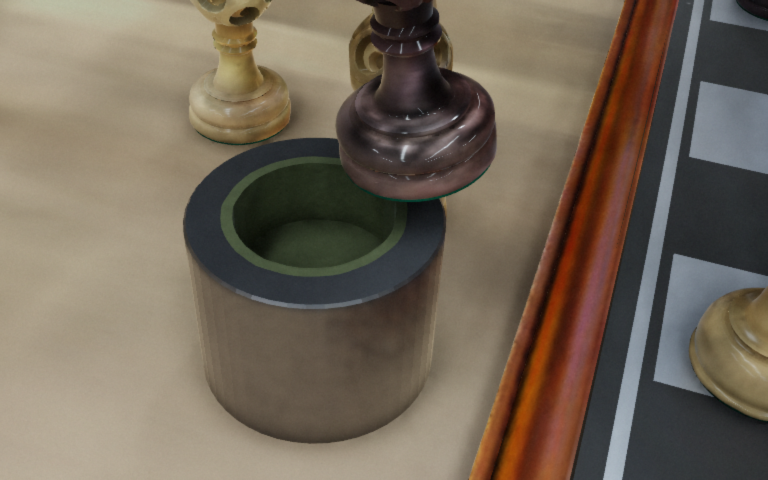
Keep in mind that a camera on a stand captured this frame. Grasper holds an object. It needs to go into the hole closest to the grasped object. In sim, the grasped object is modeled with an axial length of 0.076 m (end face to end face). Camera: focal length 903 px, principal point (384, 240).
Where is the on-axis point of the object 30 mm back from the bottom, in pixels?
(405, 15)
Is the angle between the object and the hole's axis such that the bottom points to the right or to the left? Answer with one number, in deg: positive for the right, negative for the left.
8
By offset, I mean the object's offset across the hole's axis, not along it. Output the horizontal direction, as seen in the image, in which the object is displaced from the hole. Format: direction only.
right
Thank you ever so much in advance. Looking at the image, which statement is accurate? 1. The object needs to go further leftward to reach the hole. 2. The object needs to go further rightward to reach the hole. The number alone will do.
1
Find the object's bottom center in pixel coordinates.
(419, 152)
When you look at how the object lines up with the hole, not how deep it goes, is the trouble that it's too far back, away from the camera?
Yes
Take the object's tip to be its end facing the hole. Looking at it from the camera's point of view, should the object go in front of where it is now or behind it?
front
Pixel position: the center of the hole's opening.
(315, 212)
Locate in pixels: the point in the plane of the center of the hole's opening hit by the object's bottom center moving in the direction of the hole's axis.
(416, 196)
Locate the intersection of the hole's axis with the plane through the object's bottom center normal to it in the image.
(315, 167)
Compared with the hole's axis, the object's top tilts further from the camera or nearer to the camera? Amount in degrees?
nearer, 2°
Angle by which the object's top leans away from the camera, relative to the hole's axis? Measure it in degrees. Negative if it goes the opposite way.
-2
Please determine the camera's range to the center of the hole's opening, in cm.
18.0 cm
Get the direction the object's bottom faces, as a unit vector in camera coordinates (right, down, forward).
[0.11, 0.72, 0.68]
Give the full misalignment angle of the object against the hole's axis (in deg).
9°
